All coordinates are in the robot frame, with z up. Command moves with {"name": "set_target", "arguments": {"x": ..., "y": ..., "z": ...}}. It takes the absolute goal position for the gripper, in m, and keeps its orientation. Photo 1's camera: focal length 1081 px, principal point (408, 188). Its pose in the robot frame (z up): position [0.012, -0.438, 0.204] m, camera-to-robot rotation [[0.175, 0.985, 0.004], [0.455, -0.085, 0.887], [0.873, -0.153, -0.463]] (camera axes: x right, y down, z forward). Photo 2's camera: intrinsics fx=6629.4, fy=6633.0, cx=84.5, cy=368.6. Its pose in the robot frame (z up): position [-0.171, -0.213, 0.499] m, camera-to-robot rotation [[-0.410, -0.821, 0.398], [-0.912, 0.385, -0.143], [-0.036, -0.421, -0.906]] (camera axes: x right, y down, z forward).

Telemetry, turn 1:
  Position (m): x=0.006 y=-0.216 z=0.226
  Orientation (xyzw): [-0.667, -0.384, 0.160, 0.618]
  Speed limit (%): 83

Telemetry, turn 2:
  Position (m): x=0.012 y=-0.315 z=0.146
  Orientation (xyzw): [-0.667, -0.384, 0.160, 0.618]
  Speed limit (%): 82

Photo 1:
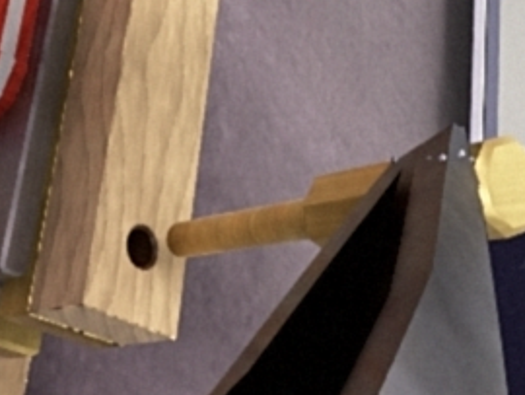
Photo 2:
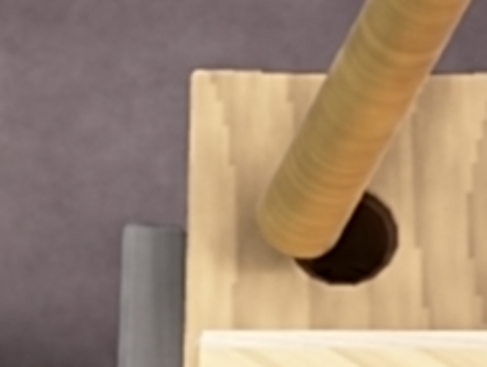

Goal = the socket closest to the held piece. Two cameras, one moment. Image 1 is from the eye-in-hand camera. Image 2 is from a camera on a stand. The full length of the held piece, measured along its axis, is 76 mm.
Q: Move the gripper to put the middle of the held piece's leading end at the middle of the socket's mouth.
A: {"name": "set_target", "arguments": {"x": 0.012, "y": -0.319, "z": 0.142}}
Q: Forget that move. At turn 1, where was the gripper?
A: x=0.006 y=-0.216 z=0.226
